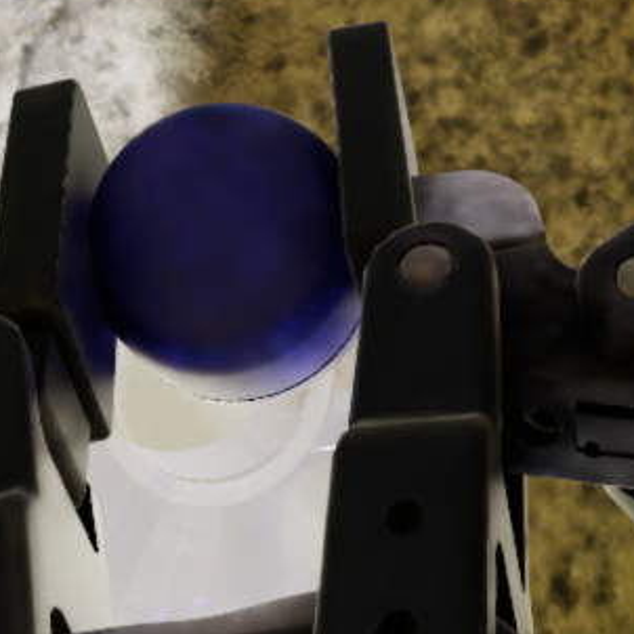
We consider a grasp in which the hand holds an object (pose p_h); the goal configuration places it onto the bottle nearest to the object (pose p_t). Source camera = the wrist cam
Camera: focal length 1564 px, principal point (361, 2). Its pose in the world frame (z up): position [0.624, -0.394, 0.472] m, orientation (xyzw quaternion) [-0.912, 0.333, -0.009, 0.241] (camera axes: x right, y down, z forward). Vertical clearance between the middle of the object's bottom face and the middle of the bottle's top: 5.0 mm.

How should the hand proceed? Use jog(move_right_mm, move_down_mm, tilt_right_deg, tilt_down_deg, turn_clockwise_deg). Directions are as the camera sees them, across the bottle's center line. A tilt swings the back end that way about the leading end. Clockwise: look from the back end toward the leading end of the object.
jog(-9.1, 6.2, -2, -3, 0)
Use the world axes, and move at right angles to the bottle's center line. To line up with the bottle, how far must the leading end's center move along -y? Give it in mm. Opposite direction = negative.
-0.7
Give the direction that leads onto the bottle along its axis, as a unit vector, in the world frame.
[0.00, 0.00, -1.00]
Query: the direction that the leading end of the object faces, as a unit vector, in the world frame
[0.01, 0.07, -1.00]
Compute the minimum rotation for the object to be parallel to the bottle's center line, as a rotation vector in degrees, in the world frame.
[-4, 1, 0]
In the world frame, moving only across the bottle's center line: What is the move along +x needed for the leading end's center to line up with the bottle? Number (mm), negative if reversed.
-11.0
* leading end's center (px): (246, 272)
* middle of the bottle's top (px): (178, 339)
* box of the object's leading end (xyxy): [118, 147, 376, 406]
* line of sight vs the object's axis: 17 degrees
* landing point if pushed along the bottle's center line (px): (255, 284)
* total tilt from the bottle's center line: 4 degrees
